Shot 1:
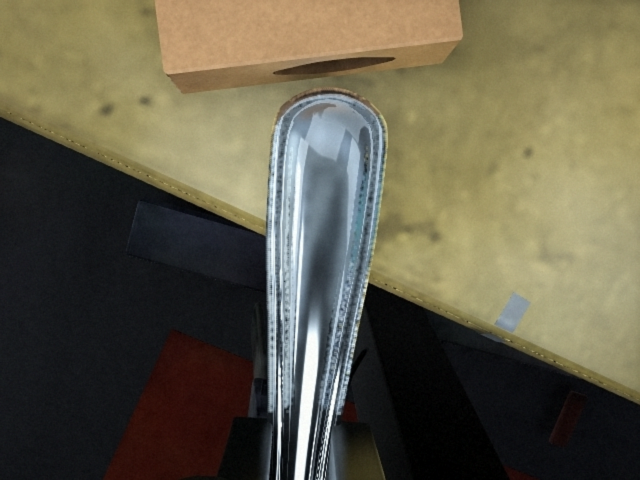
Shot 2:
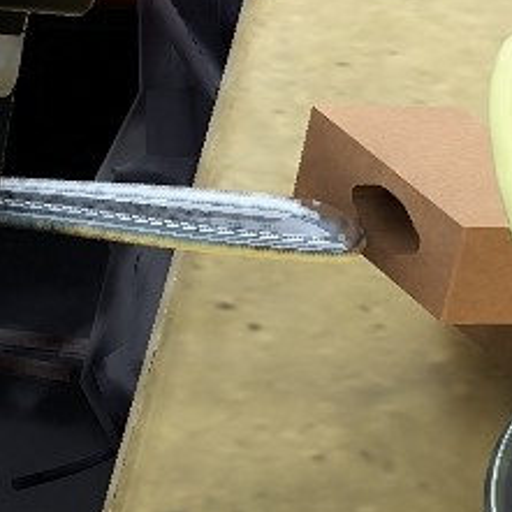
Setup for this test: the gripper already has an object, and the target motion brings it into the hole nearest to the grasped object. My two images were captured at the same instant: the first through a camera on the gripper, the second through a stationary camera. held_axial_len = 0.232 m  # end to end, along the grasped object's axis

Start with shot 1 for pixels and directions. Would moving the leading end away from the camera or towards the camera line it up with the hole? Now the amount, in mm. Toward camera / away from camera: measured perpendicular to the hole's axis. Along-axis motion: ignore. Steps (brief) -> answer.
Shot 1: leading end at (334, 87), hole at (334, 66)
Shot 2: leading end at (363, 234), hole at (385, 218)
Let g be the gap along the axis, d the offset away from shot 1's camera, and s the offset to the right in shot 1
s ≈ -0.4 mm
In shot 1 it looks 3.7 mm out along the axis: 0.97 g + 0.23 d = 3.7
In shot 2 it looks 2.4 mm across the axis (down is positive): 0.95 d + 0.31 s = 2.4
Solving: g = 3.2 mm, d = 2.7 mm
Answer: Towards, 2.7 mm

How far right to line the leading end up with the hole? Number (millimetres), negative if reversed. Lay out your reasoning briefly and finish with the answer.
Leading end at (334, 87), hole at (334, 66)
Gap along the axis ≈ 3.2 mm
Pushed straight in, it lands at (332, 69)
Its miss has a component of 2.4 px left
Scale that way ≈ 5.66 px/mm
Offset = 2.4 / 5.66 = 0.4 mm
Answer: 0.4

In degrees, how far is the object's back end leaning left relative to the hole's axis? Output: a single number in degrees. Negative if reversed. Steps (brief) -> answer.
Leading end at (334, 87)
50 mm back along its center line: (308, 365)
If it were straight, that would be at (369, 364)
The difference has a component of 60.7 px left
At about 5.58 px/mm, that's 60.7 / 5.58 = 10.9 mm
Its back end leans asin(10.9 / 50) = 13° that way, so its leading end points right
Answer: 13
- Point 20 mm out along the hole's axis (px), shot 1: (348, 179)
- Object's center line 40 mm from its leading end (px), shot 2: (109, 211)
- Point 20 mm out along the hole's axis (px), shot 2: (270, 217)
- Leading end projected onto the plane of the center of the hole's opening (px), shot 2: (381, 234)

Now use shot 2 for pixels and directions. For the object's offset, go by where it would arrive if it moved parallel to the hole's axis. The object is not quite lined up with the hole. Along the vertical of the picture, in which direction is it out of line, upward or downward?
Downward

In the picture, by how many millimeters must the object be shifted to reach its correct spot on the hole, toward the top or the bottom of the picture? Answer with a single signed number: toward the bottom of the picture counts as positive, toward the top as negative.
-2.4 mm
